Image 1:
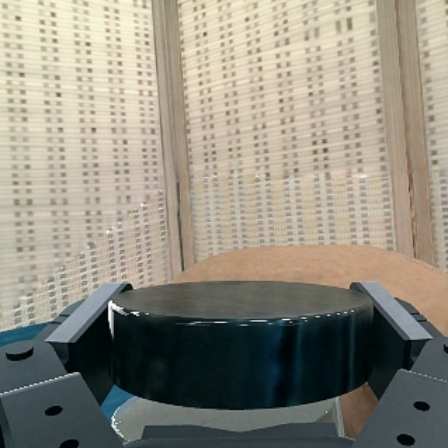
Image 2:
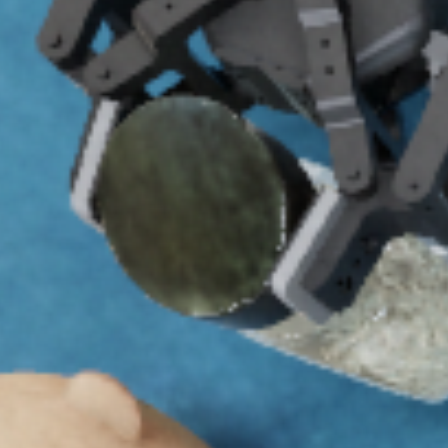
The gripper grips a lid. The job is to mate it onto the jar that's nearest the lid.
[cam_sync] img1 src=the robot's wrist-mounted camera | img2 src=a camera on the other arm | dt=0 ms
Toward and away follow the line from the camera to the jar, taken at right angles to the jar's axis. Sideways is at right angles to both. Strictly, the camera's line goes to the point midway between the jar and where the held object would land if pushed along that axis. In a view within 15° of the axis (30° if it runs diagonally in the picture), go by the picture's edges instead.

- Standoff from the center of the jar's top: 9.3 mm
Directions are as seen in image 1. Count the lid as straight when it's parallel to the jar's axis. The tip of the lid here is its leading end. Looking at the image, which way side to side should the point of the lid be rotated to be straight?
Right
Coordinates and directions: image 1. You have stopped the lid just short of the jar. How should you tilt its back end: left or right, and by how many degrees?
Left, 5.3°
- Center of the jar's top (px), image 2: (266, 251)
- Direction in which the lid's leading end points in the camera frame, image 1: [0.00, 1.00, 0.01]
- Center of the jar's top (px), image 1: (226, 398)
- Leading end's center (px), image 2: (235, 228)
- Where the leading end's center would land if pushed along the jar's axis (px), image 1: (245, 400)
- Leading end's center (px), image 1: (241, 363)
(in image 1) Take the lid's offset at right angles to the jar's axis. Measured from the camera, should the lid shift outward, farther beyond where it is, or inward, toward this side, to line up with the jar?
Outward
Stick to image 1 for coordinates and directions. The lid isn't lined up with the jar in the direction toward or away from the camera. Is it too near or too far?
Too near
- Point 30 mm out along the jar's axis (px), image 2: (200, 221)
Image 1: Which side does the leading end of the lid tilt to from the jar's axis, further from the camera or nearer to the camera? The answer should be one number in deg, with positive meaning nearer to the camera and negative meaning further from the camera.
-0.8
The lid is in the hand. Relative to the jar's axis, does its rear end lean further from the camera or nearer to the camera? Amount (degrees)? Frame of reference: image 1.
0.8 degrees nearer
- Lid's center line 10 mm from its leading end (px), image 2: (210, 216)
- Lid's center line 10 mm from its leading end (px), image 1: (241, 324)
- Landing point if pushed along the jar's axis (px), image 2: (254, 237)
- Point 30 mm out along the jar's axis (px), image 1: (216, 282)
